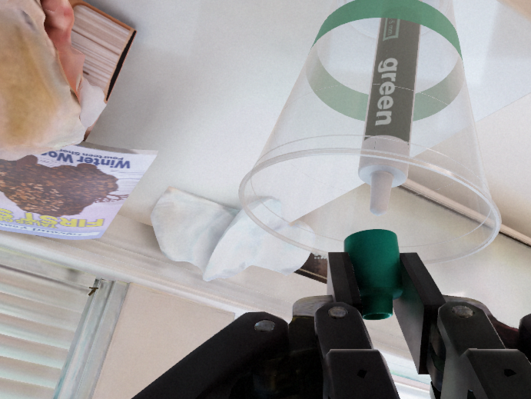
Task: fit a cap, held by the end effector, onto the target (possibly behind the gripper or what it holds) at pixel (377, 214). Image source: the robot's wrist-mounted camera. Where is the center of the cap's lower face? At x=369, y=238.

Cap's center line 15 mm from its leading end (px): x=373, y=279
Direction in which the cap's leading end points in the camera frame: [-0.01, -0.89, 0.45]
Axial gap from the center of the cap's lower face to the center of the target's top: 9.0 mm
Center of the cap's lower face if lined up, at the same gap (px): x=374, y=238
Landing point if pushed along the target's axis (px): x=372, y=214
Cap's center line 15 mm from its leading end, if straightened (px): x=364, y=279
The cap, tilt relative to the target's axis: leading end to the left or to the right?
Left
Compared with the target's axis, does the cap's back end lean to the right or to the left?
Right
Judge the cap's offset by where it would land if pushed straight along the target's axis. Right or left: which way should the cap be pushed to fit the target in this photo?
It should be pushed to the right.
